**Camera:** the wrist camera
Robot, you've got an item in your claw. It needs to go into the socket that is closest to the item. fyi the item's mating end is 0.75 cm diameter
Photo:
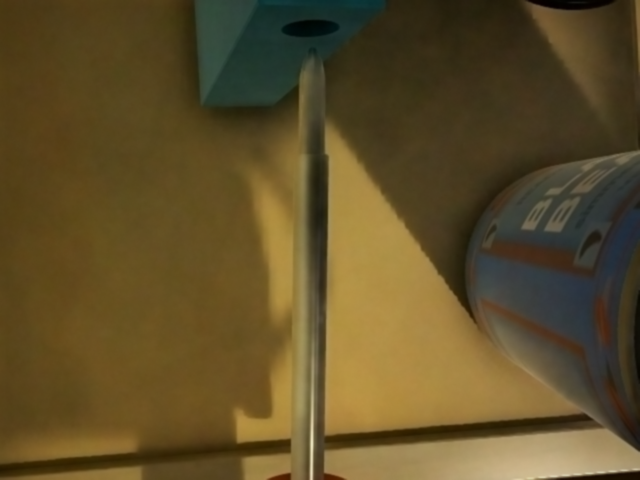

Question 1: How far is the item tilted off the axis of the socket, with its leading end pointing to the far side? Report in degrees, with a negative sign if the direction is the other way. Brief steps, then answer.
If it were straight, the item would be seen about 76° from end-on
It's seen about 80° from end-on
Its rear end leans 80 - 76 = 4° to the far side, so its leading end points to the near side
Final answer: -4
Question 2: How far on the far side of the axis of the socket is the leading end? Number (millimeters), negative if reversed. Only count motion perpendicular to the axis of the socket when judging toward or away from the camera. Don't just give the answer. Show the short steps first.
Leading end at (312, 47), socket at (310, 28)
Gap along the axis ≈ 2.7 mm
Pushed straight in, it lands at (312, 34)
Its miss has a component of 6.2 px to the far side
Scale that way ≈ 1.38 px/mm
Offset = 6.2 / 1.38 = 4.5 mm
Final answer: 4.5
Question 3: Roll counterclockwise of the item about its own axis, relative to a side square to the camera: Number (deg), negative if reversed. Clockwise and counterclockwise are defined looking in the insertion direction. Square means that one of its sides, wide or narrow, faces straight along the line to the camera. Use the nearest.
-16
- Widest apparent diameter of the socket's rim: 59 px
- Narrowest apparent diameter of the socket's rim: 17 px
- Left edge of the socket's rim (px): (280, 30)
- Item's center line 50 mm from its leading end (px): (309, 284)
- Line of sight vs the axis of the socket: 74°
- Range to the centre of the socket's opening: 13.7 cm
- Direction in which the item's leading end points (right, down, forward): [0.01, -0.99, -0.11]
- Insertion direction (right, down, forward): [-0.05, -1.00, -0.04]
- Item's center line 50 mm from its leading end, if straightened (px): (325, 286)
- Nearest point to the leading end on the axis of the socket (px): (311, 42)
